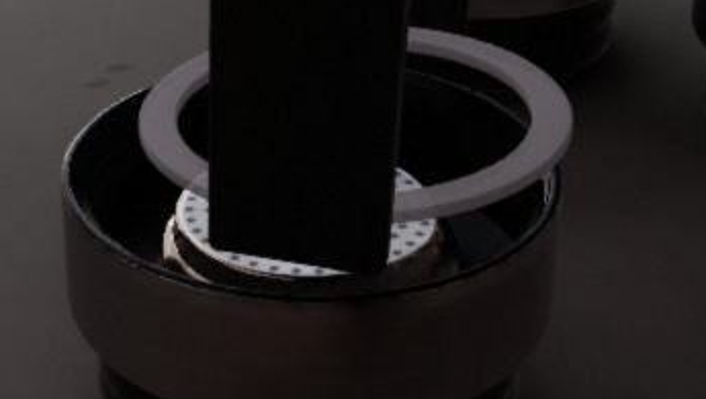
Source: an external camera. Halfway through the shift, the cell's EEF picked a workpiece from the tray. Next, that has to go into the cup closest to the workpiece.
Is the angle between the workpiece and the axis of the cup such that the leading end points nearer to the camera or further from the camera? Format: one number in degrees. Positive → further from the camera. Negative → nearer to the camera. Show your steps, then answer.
If it were straight, the workpiece would be seen about 63° from end-on
It's seen about 64° from end-on
Its back end leans 64 - 63 = 1° further from the camera, so its leading end points nearer to the camera
Answer: -1

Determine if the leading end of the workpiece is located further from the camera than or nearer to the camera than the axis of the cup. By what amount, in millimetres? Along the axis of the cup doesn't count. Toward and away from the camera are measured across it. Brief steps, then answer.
Leading end at (351, 121), cup at (307, 164)
Gap along the axis ≈ 4.9 mm
Pushed straight in, it lands at (351, 152)
Its miss has a component of 12.7 px further from the camera
Scale that way ≈ 3.46 px/mm
Offset = 12.7 / 3.46 = 3.7 mm
Answer: Further, 3.7 mm

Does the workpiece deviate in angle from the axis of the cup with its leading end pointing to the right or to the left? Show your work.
Leading end at (351, 121)
10 mm back along its center line: (351, 54)
If it were straight, that would be at (353, 55)
The difference has a component of 2.3 px to the left
At about 7.47 px/mm, that's 2.3 / 7.47 = 0.3 mm
Its back end leans asin(0.3 / 10) = 2° that way, so its leading end points to the right
Answer: Right
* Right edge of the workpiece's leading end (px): (571, 119)
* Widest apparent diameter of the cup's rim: 475 px
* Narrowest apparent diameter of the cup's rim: 228 px
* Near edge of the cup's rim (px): (302, 293)
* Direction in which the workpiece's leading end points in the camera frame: [0.07, 0.90, 0.43]
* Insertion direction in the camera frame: [0.04, 0.89, 0.45]
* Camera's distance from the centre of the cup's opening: 24.6 cm
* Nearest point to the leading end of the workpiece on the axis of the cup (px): (308, 132)
